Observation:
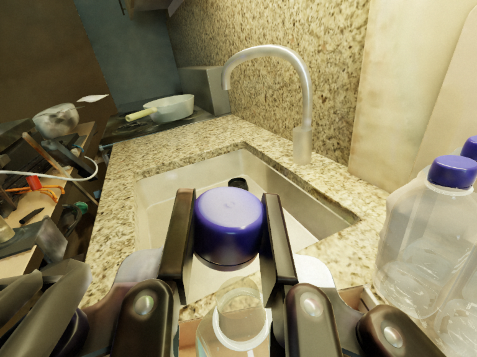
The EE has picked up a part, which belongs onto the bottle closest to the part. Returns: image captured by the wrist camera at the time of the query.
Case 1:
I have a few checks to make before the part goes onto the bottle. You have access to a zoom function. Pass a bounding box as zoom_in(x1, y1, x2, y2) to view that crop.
zoom_in(130, 140, 340, 350)
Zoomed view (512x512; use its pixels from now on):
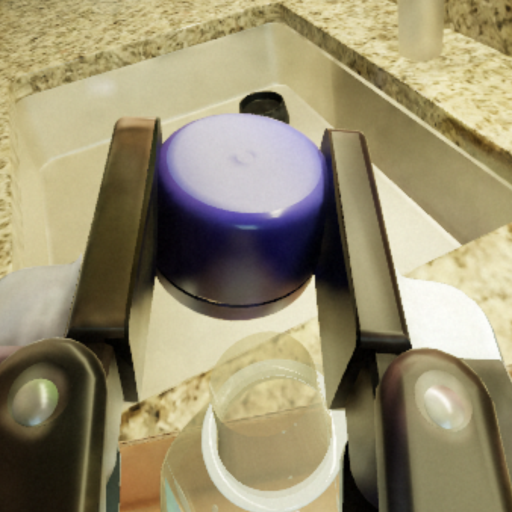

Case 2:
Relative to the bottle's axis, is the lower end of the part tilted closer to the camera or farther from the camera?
Farther

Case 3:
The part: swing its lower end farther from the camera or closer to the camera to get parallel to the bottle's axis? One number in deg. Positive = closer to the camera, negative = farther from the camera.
5

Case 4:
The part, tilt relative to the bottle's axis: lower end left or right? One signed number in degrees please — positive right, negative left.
-13

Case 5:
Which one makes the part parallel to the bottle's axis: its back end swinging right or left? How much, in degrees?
Left, 13°

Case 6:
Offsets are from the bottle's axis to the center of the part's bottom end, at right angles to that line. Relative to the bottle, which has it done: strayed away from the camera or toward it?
away

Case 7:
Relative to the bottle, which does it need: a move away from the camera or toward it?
toward

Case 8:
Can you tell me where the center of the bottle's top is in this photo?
[262, 379]

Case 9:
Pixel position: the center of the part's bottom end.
[234, 251]

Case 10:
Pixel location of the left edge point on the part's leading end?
[150, 260]

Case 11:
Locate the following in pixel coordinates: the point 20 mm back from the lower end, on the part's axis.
[243, 165]

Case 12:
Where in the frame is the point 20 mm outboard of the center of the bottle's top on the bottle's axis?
[247, 317]

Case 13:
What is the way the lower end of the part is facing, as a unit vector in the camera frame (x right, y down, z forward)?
[-0.11, 0.84, 0.53]

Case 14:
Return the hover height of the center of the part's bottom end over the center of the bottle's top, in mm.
36 mm

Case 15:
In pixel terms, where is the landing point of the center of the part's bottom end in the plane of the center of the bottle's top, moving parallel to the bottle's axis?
[262, 372]

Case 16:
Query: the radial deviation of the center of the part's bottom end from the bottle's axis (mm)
2 mm
